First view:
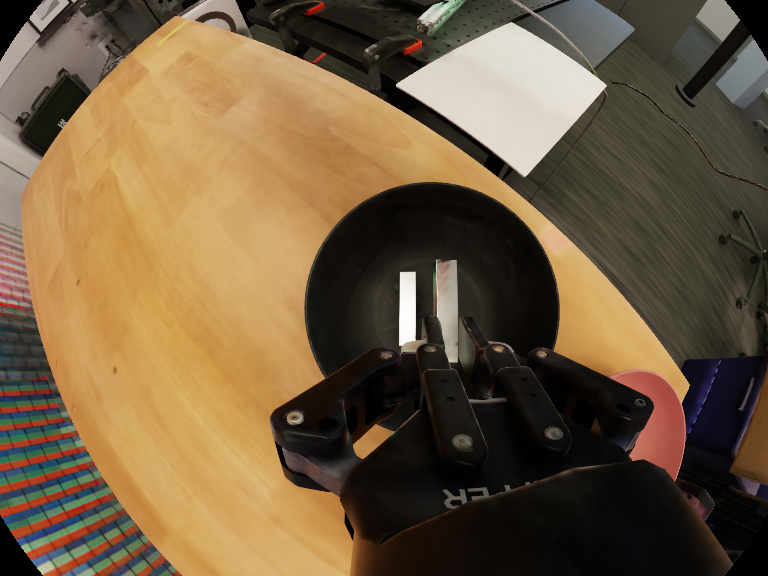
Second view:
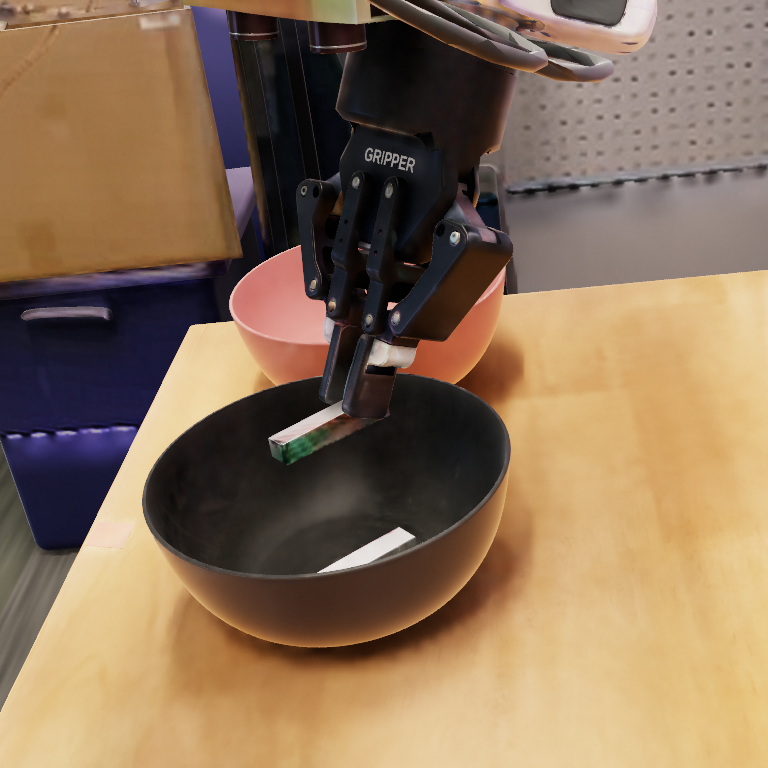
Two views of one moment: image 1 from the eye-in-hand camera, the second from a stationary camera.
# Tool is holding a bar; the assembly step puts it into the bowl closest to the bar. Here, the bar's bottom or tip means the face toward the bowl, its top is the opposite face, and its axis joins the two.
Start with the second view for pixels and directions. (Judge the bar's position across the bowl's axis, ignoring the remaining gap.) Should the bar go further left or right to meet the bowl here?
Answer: left
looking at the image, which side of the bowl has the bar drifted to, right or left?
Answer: right
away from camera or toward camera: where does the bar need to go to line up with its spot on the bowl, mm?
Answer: toward camera, 5.0 mm
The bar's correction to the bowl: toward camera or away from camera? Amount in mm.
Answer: Toward camera, 5.0 mm.
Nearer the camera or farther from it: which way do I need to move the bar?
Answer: Nearer the camera.
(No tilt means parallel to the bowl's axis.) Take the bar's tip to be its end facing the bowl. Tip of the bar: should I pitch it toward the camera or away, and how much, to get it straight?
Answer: Away, 2.1°
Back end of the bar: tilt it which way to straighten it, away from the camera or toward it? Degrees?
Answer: Toward the camera, 2.1°
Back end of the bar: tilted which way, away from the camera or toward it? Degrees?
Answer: Away from the camera, 2.1°
